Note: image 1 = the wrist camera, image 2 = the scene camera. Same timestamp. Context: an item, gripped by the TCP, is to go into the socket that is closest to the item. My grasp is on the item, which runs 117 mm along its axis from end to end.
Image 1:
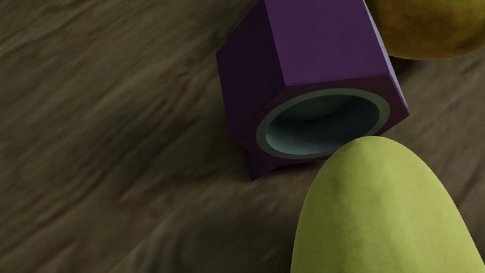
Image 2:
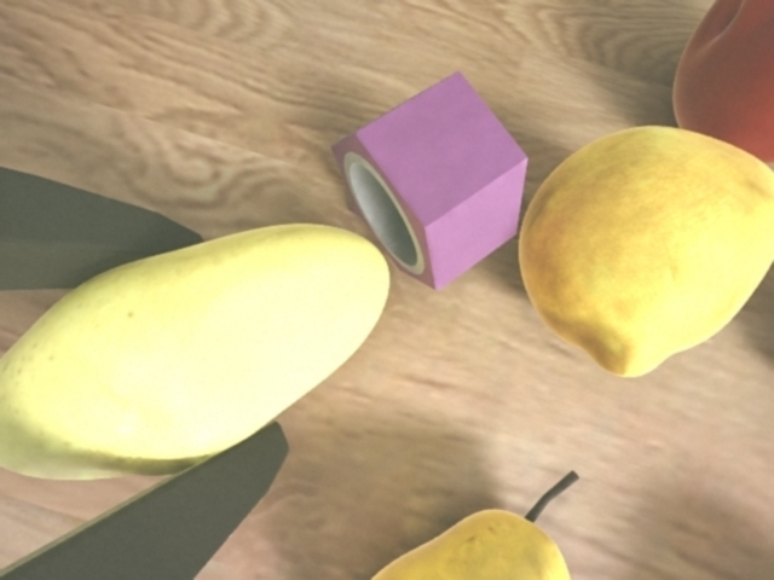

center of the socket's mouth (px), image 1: (322, 126)
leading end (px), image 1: (369, 139)
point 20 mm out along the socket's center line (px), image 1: (338, 184)
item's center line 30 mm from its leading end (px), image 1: (378, 237)
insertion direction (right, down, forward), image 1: [-0.16, -0.86, 0.48]
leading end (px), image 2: (384, 260)
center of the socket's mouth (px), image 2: (382, 217)
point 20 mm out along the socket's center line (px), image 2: (330, 252)
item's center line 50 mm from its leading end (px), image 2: (232, 331)
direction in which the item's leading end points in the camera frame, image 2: [0.90, -0.42, 0.04]
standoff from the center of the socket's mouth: 8.2 mm
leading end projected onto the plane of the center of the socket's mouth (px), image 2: (406, 245)
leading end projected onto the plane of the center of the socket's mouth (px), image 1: (362, 116)
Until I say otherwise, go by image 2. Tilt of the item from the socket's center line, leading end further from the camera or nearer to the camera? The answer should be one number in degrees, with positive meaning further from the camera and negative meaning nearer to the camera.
-8
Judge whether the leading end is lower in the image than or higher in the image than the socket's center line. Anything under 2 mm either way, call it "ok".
lower
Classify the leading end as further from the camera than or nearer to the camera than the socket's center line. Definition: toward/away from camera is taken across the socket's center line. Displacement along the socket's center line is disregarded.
nearer
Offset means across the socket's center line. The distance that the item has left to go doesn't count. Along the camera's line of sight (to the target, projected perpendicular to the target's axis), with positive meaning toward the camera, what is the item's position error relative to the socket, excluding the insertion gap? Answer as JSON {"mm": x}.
{"mm": 5.7}
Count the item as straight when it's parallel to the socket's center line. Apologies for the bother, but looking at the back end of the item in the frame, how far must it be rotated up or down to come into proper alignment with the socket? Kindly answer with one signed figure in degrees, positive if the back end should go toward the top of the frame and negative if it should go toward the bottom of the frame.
-9°
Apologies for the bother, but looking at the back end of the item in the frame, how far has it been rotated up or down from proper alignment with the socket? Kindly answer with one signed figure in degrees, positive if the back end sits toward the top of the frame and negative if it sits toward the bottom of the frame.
+9°
